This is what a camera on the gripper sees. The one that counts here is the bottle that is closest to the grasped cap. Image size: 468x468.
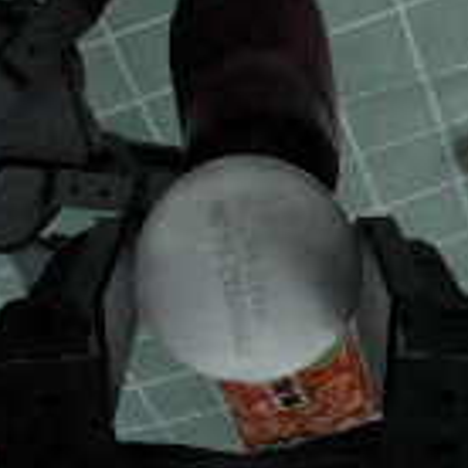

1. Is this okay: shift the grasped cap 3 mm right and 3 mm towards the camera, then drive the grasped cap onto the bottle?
Not yet. Swing the grasped cap's tail end 27 degrees away from the camera, pivoting on its leading end. Then make that move, and push it straight on.
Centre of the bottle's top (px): (260, 174)
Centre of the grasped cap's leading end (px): (247, 260)
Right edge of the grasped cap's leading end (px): (354, 254)
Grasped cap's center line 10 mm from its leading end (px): (247, 270)
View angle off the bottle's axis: 32 degrees
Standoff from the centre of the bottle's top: 27 mm
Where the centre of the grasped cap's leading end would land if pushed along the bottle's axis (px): (245, 187)
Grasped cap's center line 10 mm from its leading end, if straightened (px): (248, 293)
